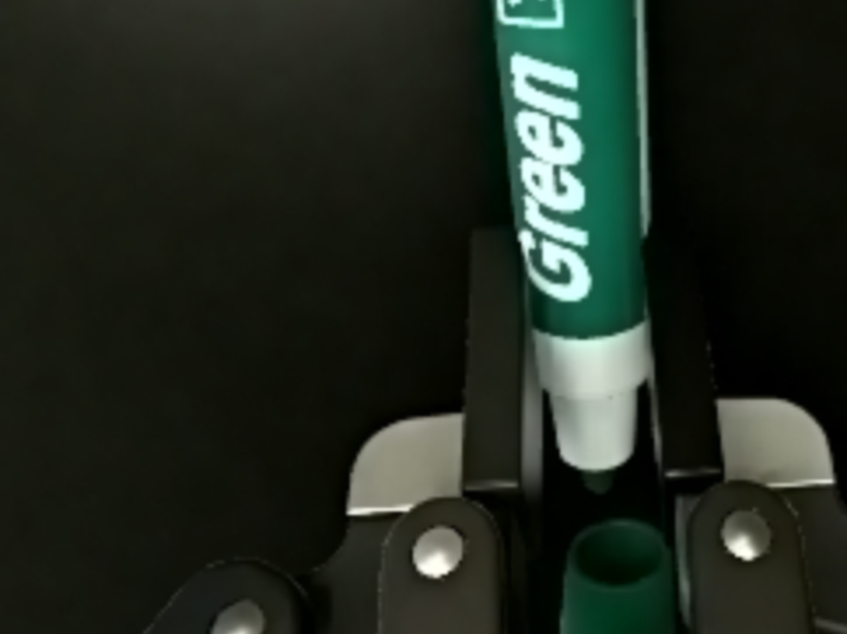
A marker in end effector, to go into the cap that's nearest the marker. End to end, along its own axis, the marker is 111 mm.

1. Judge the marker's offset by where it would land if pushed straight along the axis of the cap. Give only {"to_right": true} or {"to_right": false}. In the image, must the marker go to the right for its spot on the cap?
{"to_right": true}
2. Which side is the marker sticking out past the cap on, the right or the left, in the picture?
left
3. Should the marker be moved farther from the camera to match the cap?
No
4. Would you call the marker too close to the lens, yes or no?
No
